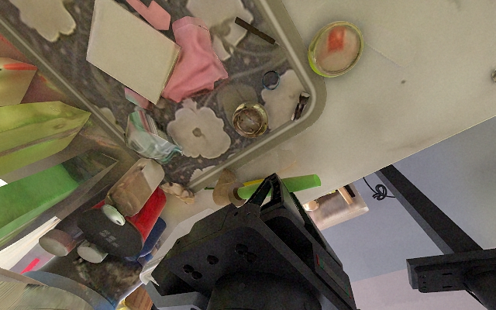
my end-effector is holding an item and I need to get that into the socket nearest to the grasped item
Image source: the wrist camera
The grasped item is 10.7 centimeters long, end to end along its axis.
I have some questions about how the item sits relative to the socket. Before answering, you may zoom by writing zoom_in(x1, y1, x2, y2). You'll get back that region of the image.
zoom_in(190, 140, 290, 240)
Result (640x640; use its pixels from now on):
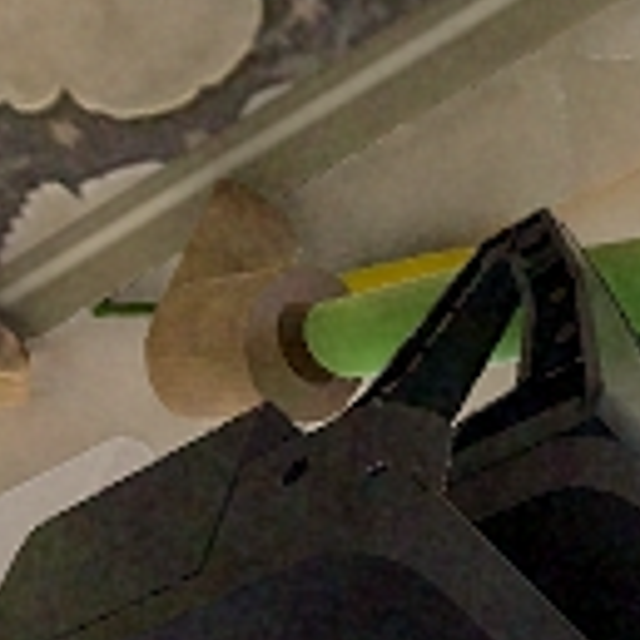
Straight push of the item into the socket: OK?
No. Swing the item's rear end 3 degrees down in the image and 3 degrees farther from the camera, pivoting on its leading end. Then slide it straight in.
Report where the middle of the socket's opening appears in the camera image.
[308, 343]
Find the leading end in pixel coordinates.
[325, 342]
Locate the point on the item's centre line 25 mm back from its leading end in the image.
[406, 327]
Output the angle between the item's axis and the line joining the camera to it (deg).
35
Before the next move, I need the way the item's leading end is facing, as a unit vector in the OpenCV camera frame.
[-0.59, 0.26, 0.76]
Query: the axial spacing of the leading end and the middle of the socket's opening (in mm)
5.0
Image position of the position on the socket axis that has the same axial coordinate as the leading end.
[324, 342]
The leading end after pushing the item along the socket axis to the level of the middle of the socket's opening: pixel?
[310, 343]
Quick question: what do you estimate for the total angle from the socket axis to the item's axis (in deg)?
4
